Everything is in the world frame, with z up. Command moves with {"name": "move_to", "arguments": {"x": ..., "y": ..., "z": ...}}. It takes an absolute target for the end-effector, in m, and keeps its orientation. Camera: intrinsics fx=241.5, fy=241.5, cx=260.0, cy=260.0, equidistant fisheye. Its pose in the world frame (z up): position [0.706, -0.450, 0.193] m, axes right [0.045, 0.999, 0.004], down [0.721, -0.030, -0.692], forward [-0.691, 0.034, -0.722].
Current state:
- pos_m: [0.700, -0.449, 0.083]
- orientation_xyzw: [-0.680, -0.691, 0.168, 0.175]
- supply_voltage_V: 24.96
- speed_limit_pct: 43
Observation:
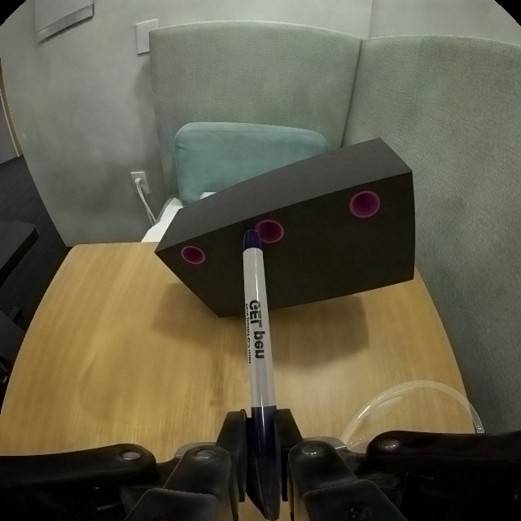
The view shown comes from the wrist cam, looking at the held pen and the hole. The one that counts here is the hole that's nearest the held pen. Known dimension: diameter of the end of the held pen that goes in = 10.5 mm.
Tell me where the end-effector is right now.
[0.700, -0.449, 0.083]

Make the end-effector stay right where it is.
{"name": "move_to", "arguments": {"x": 0.700, "y": -0.449, "z": 0.083}}
